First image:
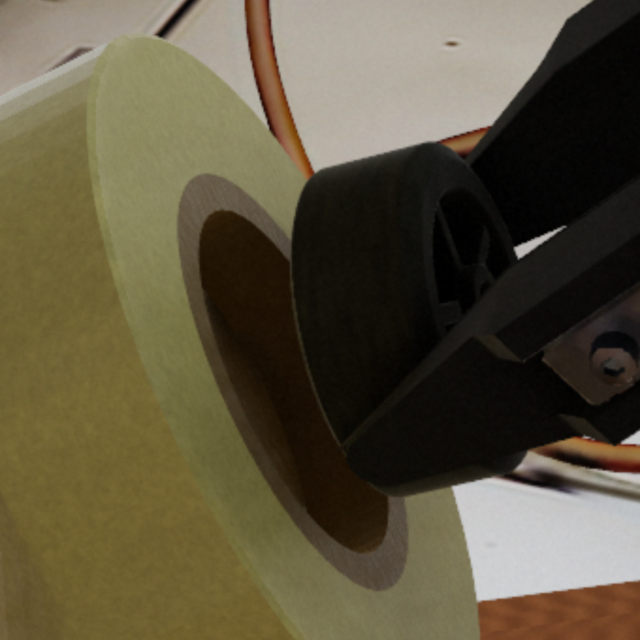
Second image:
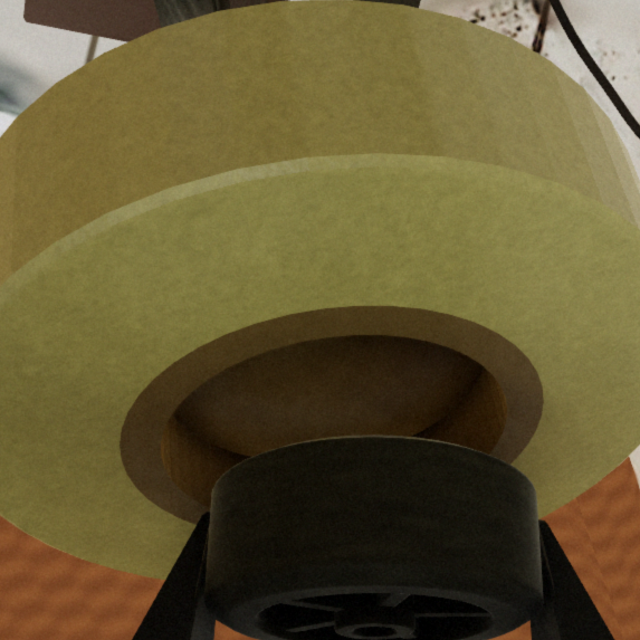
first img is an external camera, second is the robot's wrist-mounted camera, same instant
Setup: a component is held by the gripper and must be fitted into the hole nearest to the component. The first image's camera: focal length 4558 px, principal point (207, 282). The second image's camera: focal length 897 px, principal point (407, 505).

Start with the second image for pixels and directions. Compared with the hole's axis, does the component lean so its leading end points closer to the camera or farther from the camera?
closer
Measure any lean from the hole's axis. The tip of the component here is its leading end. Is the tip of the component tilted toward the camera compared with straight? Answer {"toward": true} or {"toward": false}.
{"toward": true}
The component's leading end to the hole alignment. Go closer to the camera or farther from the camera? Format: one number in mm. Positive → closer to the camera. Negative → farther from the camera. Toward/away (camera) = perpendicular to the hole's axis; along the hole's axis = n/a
-0.1
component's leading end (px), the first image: (345, 336)
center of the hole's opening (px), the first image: (295, 380)
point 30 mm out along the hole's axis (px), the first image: (513, 279)
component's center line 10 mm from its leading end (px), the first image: (420, 318)
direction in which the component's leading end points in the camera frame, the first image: [-0.90, 0.22, 0.38]
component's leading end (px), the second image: (375, 486)
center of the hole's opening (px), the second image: (338, 444)
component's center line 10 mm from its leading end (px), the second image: (375, 560)
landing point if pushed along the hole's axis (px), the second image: (366, 439)
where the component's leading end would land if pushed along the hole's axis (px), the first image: (294, 360)
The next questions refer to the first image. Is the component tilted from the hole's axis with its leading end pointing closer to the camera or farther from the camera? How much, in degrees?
4° farther
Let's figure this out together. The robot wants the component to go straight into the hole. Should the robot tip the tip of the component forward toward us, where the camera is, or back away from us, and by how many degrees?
Forward toward us, 4 degrees.
